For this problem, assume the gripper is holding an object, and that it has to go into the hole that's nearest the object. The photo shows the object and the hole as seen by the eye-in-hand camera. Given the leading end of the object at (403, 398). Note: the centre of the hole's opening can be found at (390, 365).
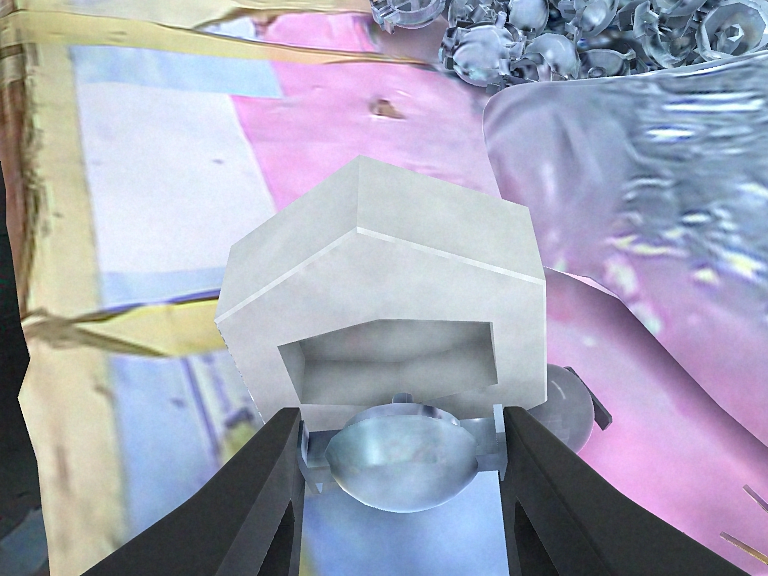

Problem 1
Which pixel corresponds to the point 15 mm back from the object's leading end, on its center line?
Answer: (403, 480)

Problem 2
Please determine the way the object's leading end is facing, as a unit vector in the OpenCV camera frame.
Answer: [0.01, -0.73, 0.68]

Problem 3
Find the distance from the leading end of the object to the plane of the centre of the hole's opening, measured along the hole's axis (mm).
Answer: 2.0 mm

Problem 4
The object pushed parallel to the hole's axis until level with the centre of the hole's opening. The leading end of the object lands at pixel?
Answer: (402, 389)

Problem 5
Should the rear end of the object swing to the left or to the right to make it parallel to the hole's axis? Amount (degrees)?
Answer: right, 1°

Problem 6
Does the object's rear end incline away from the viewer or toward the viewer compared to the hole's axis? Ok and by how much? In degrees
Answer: away, 3°

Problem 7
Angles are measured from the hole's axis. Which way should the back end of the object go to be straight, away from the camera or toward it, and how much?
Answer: Toward the camera, 3 degrees.

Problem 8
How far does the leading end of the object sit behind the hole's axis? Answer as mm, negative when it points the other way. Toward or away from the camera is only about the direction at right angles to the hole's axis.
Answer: +6.3

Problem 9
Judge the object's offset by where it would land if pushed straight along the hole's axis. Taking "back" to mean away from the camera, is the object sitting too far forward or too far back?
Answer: too far back
